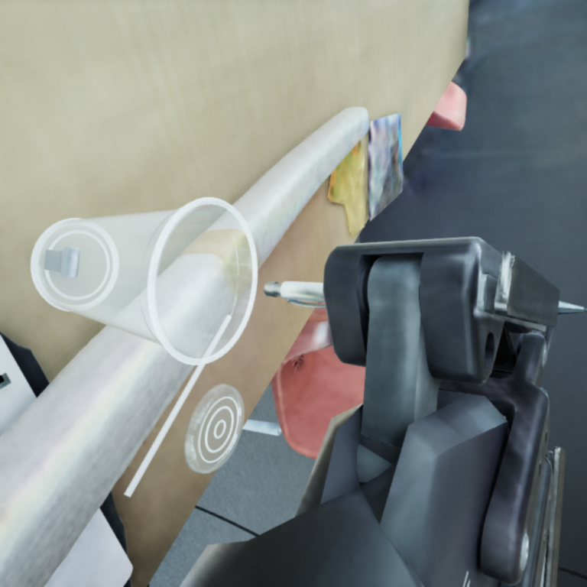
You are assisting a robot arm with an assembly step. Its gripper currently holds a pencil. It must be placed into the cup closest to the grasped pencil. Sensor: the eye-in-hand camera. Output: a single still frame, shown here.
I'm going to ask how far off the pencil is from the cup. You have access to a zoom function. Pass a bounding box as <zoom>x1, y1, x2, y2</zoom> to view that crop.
<zoom>110, 90, 400, 380</zoom>
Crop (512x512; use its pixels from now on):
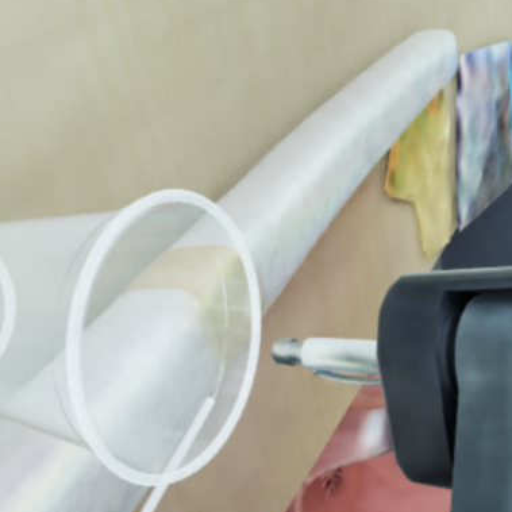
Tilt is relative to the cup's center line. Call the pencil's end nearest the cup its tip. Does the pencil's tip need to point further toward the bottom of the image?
No
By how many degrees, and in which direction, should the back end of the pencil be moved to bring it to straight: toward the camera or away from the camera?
9°, away from the camera
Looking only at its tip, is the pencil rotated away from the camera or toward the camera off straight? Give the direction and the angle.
Away from the camera, 9°
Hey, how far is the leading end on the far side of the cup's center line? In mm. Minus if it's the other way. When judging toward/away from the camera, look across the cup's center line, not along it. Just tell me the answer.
7
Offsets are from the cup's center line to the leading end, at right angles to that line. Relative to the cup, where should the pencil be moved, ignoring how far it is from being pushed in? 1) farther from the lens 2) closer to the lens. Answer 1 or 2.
2
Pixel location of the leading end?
(278, 351)
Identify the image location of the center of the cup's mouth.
(185, 340)
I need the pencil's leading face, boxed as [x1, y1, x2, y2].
[270, 337, 287, 364]
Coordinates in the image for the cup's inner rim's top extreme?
(202, 206)
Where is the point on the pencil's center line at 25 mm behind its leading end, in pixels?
(346, 355)
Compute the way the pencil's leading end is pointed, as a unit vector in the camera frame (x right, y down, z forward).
[-0.82, -0.05, 0.57]
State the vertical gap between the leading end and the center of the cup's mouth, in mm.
30 mm
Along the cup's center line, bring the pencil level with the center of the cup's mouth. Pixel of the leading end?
(199, 341)
